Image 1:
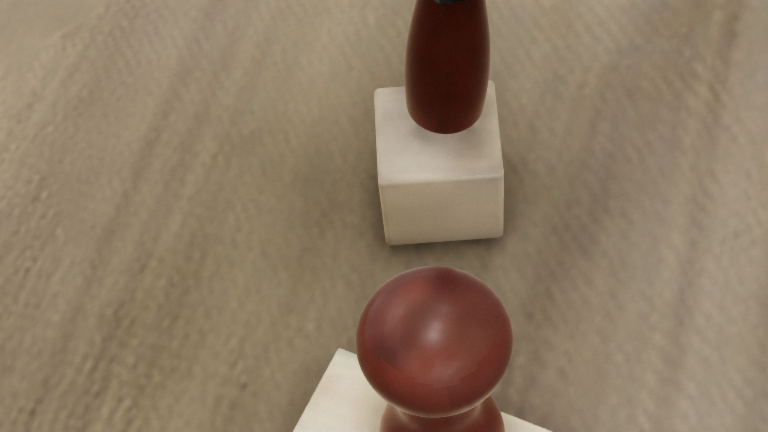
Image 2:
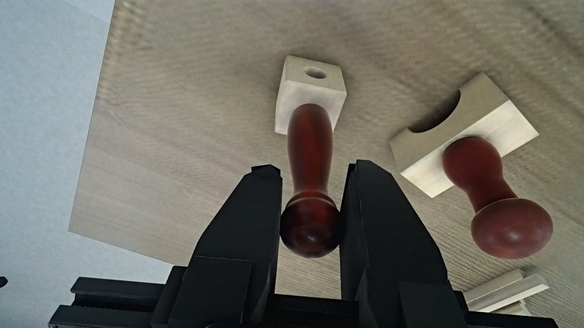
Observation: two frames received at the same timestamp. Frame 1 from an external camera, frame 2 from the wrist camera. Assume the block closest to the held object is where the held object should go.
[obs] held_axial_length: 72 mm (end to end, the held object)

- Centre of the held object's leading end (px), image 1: [444, 105]
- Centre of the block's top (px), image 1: [437, 128]
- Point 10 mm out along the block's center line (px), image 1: [435, 102]
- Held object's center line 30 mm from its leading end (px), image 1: [450, 17]
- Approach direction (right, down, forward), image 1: [0.07, 0.55, 0.83]
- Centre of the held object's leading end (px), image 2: [309, 120]
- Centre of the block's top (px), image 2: [309, 114]
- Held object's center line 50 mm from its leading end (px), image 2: [310, 195]
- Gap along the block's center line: 8 mm
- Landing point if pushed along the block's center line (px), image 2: [309, 110]
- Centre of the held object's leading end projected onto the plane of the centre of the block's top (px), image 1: [445, 127]
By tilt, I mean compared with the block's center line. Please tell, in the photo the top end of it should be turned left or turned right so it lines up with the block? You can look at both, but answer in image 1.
left
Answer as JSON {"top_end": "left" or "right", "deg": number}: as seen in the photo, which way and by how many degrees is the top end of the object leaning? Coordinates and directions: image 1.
{"top_end": "right", "deg": 4}
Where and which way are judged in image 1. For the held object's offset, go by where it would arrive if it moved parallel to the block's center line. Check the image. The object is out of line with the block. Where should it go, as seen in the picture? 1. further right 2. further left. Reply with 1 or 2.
2
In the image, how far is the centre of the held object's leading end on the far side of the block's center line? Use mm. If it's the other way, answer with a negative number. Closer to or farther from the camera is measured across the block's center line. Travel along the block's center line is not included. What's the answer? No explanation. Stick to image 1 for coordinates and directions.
0
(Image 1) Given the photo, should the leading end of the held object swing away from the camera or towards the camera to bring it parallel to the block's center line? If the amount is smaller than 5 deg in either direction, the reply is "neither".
neither
